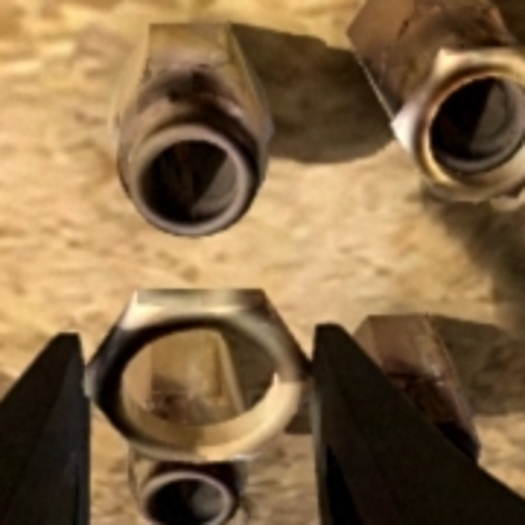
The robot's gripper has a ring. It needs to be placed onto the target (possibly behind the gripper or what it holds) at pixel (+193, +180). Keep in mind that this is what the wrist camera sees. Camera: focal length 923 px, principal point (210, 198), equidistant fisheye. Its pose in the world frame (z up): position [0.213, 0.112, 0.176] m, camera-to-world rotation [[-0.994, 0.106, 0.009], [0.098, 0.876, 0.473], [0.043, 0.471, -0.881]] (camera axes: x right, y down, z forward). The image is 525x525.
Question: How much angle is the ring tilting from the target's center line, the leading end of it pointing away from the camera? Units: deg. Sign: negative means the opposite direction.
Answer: -2

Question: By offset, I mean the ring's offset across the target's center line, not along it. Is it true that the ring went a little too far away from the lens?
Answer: Yes

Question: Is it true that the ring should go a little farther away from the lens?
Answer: No

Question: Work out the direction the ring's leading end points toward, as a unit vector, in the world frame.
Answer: [-0.02, -0.03, -1.00]

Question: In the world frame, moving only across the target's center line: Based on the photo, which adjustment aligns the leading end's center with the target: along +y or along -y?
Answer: -y

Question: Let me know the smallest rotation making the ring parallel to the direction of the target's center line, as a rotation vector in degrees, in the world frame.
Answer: [2, -1, 0]

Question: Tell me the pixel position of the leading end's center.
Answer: (199, 370)

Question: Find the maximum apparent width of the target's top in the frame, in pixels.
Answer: 133

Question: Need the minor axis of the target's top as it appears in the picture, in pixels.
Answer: 118

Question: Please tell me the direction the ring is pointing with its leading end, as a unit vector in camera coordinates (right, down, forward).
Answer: [-0.03, -0.50, 0.87]

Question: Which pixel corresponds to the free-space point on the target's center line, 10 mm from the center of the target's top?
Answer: (195, 211)

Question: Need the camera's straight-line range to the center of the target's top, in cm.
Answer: 14.7 cm

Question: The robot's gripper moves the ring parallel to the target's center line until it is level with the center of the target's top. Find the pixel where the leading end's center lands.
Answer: (191, 211)

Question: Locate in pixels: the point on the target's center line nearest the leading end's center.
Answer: (202, 335)
